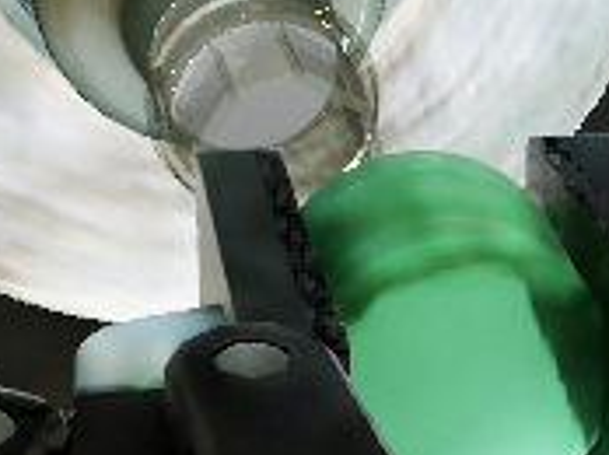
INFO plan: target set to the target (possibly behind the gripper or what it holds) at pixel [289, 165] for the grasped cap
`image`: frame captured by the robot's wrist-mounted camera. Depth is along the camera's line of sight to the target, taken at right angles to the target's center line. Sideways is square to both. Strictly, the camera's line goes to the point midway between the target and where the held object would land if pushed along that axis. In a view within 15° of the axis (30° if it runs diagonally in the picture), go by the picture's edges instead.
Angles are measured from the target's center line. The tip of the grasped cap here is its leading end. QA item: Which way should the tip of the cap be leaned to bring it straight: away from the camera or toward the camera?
The tip should be leaned 3° away from the camera.
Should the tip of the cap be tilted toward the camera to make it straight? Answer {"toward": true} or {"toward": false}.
{"toward": false}
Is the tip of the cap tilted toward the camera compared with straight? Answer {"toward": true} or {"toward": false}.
{"toward": true}
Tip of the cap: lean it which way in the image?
Left
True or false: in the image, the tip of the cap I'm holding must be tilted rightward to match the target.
False
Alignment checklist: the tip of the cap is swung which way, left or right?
right
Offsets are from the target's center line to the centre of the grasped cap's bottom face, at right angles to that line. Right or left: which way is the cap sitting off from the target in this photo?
right
